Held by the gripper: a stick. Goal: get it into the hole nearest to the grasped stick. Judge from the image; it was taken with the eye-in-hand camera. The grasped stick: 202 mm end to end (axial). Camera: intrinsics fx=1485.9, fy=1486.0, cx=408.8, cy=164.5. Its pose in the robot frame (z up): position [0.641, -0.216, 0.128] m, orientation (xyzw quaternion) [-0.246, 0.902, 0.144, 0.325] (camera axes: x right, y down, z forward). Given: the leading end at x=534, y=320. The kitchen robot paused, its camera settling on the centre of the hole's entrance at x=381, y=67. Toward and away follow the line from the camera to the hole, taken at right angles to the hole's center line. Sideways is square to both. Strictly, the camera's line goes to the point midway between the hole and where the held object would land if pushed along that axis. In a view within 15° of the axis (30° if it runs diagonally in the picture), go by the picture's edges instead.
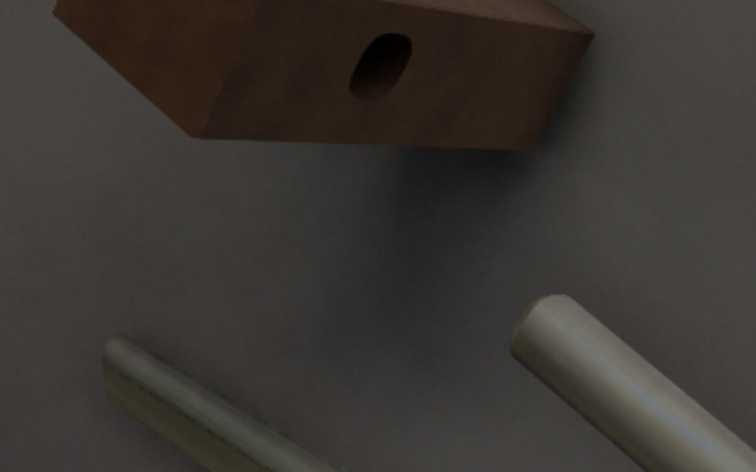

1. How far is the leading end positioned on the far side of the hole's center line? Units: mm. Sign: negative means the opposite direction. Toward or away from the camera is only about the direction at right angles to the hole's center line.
0
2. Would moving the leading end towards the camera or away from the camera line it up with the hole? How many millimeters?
0 mm
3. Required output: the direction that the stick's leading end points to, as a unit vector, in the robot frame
[1.00, 0.01, -0.01]
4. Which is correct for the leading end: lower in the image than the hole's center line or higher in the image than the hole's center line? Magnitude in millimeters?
lower, 9 mm
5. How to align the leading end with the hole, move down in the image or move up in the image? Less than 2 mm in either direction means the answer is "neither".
up
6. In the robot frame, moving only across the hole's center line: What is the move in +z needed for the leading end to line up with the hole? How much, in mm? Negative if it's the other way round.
-5
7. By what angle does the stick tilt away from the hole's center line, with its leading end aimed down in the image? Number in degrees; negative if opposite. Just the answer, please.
0
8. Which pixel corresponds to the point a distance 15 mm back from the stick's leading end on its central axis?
x=666, y=430
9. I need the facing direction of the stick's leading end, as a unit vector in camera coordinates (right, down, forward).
[-0.66, -0.53, 0.53]
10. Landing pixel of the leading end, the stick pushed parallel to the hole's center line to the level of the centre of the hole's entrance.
x=318, y=141
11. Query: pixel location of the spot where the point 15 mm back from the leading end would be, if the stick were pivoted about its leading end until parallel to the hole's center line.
x=666, y=431
